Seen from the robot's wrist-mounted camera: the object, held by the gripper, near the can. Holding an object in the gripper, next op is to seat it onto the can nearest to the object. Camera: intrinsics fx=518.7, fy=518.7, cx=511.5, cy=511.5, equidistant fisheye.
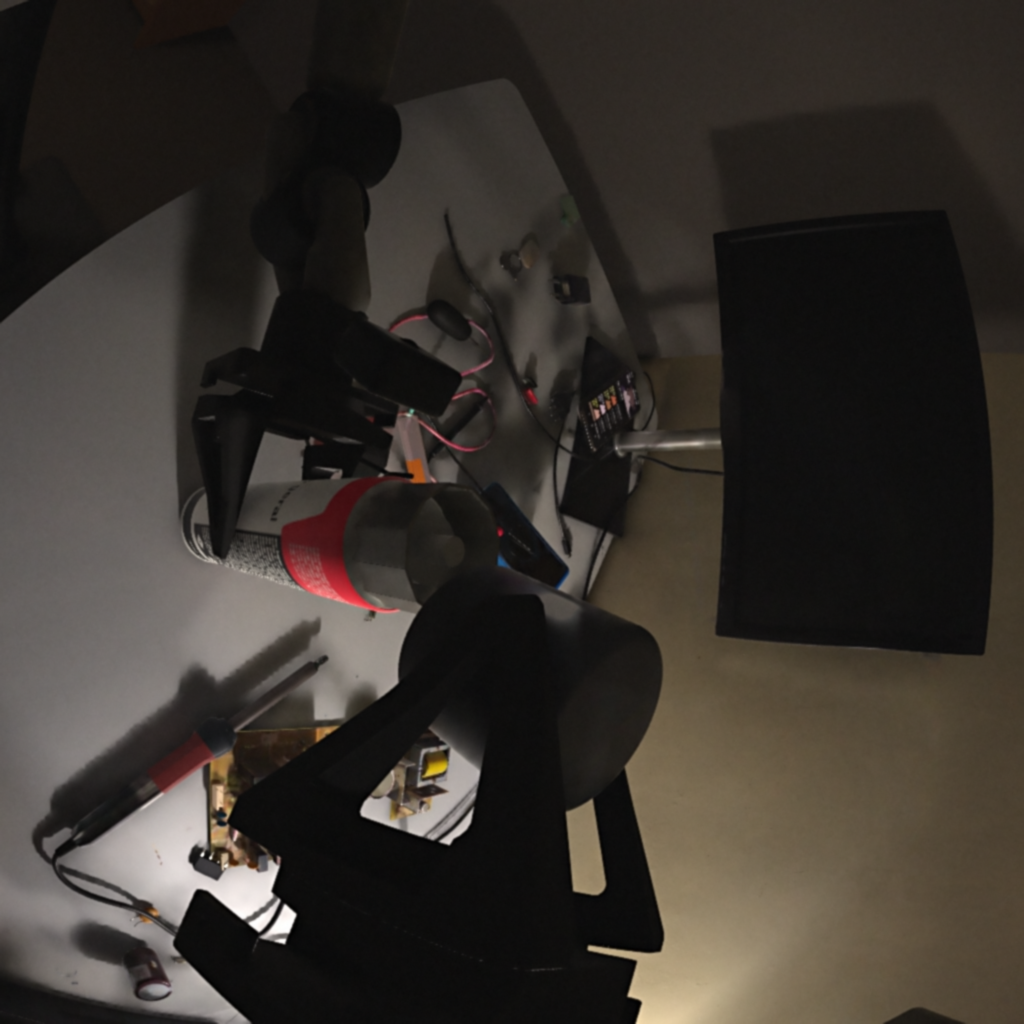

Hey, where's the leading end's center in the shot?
[475, 650]
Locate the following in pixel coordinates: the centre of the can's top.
[456, 551]
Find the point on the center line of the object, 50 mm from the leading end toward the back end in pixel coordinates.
[605, 729]
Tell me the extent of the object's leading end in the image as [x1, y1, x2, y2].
[398, 565, 539, 727]
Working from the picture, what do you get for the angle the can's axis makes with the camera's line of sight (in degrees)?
47°
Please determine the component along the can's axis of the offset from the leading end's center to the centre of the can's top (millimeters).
22 mm
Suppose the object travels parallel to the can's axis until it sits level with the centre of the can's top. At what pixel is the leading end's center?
[424, 637]
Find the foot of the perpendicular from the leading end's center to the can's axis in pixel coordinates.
[508, 556]
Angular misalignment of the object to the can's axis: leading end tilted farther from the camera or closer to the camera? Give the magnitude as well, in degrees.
farther, 7°
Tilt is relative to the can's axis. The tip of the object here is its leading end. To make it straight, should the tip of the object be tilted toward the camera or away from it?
The tip should be tilted 7° toward the camera.
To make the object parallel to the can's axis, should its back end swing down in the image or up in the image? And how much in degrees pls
up, 13°
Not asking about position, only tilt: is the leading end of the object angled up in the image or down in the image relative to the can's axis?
up
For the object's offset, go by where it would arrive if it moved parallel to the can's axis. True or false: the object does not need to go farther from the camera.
False
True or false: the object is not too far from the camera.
True
